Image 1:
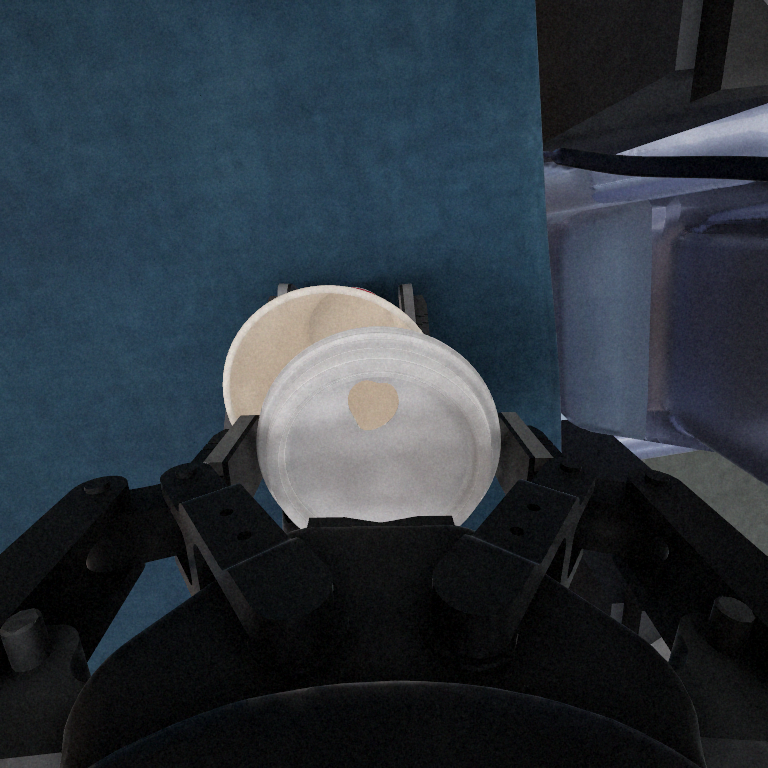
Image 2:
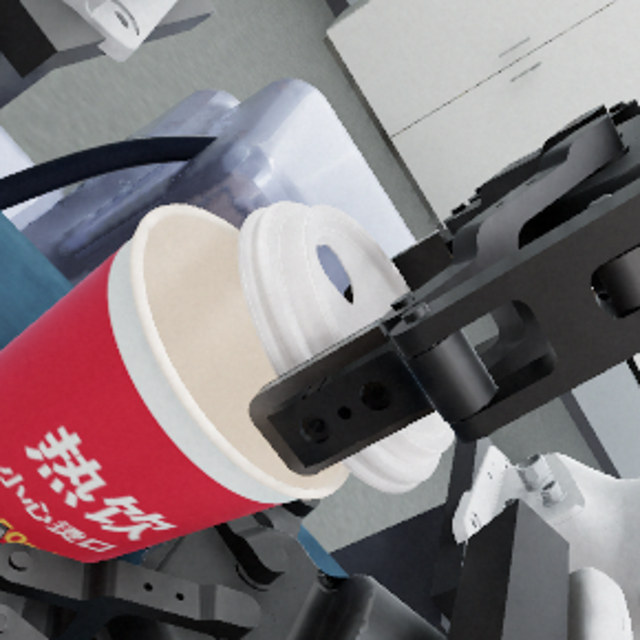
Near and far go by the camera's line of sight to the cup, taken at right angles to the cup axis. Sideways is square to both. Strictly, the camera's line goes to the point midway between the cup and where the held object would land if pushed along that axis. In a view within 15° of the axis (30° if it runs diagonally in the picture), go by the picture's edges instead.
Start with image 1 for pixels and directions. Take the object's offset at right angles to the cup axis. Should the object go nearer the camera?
Yes
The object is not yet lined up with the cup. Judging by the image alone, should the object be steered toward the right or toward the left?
Toward the left
